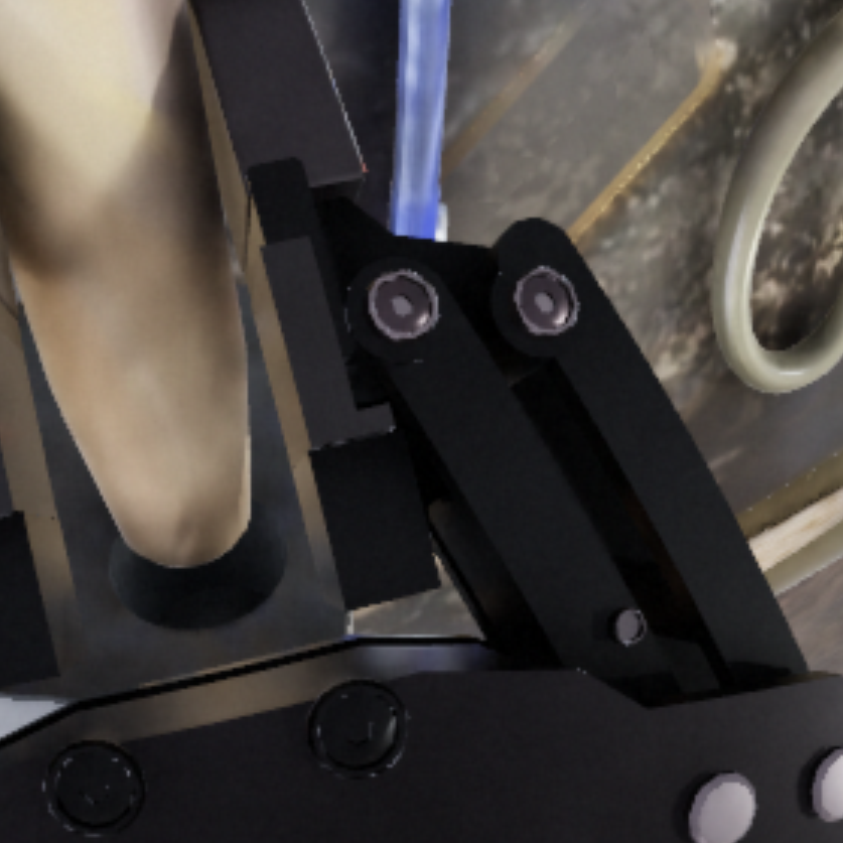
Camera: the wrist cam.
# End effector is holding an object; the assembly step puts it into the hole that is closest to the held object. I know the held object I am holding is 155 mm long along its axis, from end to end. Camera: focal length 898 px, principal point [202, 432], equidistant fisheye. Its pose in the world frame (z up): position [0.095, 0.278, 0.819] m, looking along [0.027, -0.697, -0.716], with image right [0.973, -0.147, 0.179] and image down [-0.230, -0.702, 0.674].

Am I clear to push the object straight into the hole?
Not yet. Move the object 2.2 mm to the near side. Then push it straight in.

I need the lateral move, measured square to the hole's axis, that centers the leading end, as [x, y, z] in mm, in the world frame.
[0.2, 0.0, 2.2]

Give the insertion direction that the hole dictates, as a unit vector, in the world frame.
[0.00, -1.00, 0.00]

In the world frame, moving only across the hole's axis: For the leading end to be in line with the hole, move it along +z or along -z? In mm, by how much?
+z, 2.2 mm

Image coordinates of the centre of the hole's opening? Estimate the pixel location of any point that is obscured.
[197, 555]

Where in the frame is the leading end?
[188, 528]

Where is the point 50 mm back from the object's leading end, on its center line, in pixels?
[93, 158]

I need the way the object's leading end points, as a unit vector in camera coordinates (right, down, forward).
[0.16, 0.71, 0.69]

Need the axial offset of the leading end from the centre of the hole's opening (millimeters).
2.8 mm

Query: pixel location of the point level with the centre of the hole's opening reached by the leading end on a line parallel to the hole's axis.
[192, 542]
